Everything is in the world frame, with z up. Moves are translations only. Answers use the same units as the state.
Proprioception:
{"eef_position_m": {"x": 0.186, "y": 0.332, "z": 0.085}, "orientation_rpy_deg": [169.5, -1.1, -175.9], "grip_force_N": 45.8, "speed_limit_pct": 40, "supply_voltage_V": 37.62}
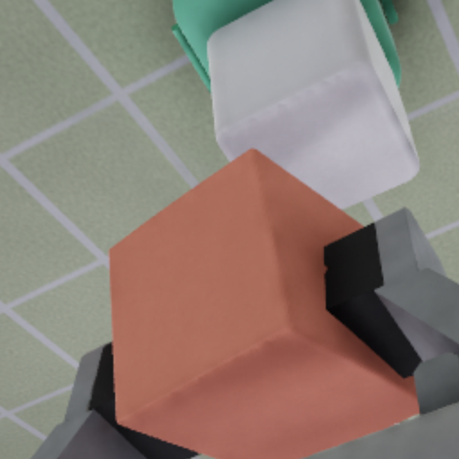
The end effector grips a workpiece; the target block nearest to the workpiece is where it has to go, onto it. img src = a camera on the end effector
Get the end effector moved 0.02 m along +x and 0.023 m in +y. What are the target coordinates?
{"x": 0.206, "y": 0.355, "z": 0.085}
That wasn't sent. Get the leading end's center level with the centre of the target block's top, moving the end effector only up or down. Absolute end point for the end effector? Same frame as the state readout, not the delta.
{"x": 0.186, "y": 0.332, "z": 0.062}
